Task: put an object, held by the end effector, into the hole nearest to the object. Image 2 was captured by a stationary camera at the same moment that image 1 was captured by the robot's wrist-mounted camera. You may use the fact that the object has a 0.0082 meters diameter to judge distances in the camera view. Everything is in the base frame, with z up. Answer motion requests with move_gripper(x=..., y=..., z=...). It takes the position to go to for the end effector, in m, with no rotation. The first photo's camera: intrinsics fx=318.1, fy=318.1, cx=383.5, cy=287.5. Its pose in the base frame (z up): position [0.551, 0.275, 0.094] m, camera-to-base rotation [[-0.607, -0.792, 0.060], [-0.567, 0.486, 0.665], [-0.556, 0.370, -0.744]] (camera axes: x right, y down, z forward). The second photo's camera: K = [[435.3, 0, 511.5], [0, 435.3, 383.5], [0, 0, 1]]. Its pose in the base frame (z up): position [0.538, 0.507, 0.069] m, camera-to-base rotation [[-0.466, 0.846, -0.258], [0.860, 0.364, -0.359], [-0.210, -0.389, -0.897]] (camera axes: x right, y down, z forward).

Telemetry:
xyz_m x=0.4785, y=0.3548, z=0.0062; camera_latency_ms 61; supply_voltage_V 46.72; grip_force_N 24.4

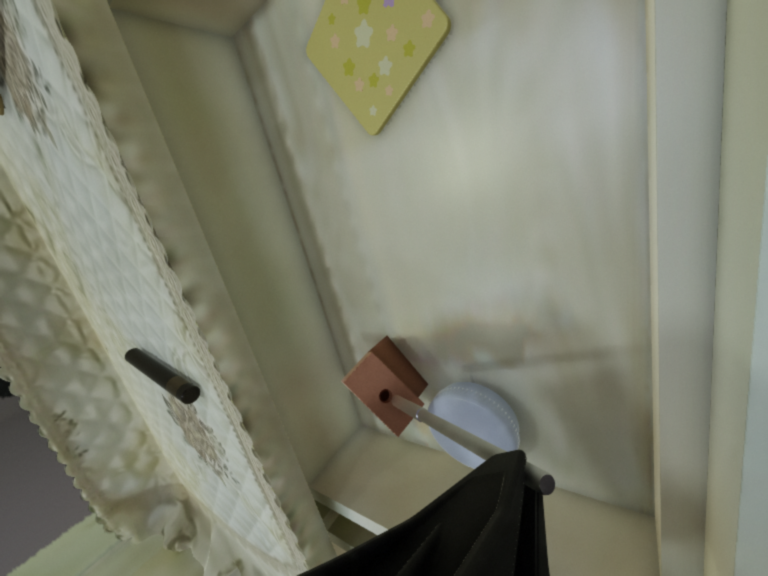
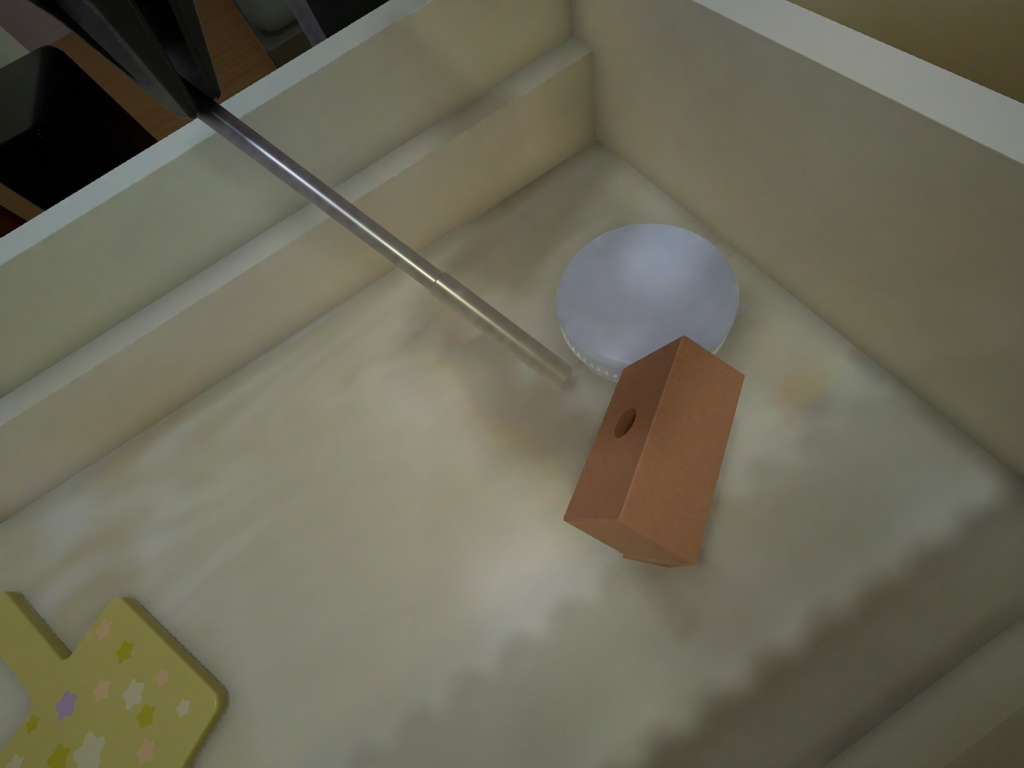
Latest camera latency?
61 ms
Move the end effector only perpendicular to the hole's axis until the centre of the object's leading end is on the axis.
move_gripper(x=0.4815, y=0.3556, z=0.0076)
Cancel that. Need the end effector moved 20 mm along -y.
move_gripper(x=0.4785, y=0.3348, z=0.0062)
